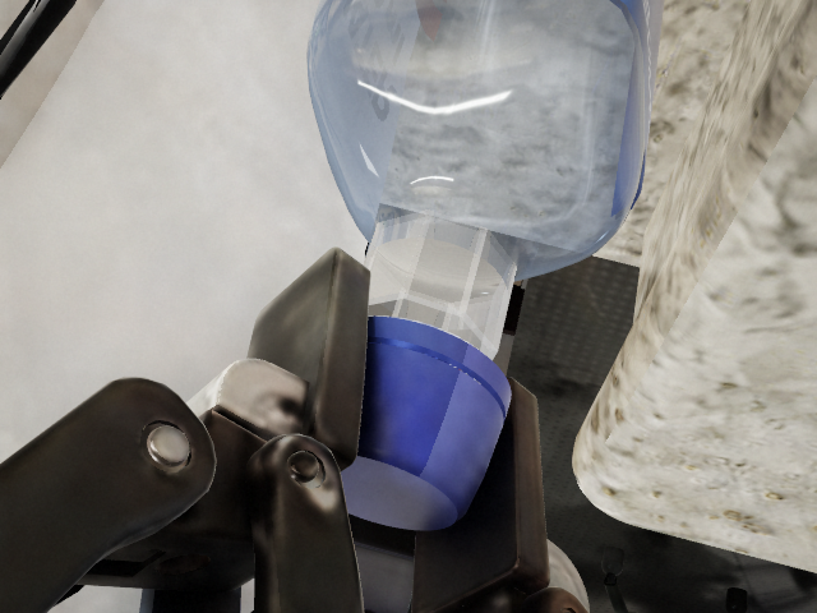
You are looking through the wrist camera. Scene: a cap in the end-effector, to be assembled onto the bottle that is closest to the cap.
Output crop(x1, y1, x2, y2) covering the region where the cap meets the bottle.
crop(220, 210, 530, 520)
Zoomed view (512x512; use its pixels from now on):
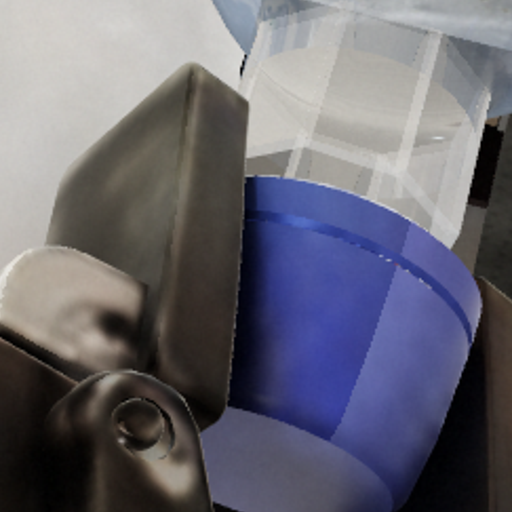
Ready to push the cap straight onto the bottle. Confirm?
No. Swing the cap's rear end 3 degrees to the near side, pivoting on its leading end. Then slide it straight on.
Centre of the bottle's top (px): (327, 220)
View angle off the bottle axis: 58 degrees
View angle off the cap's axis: 62 degrees
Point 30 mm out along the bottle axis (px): (245, 504)
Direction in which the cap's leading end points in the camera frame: [0.28, -0.81, 0.52]
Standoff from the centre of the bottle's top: 0.0048 m
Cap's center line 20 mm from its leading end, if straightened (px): (267, 451)
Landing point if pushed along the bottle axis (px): (333, 222)
